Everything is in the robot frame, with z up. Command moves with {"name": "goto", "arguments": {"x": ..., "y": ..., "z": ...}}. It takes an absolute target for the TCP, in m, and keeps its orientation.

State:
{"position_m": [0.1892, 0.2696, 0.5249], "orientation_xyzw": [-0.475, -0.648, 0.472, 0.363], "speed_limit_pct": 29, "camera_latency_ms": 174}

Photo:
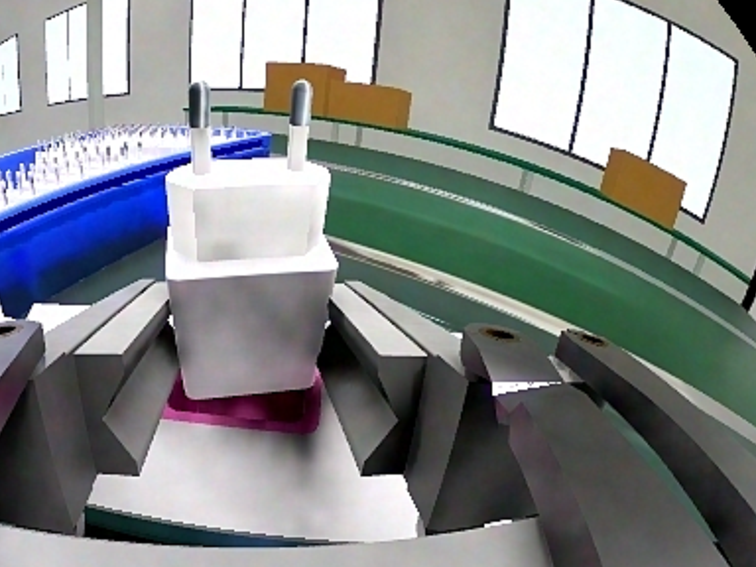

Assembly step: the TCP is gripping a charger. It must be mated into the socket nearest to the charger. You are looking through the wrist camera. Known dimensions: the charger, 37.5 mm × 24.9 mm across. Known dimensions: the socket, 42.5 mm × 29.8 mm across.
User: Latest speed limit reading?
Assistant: 29%
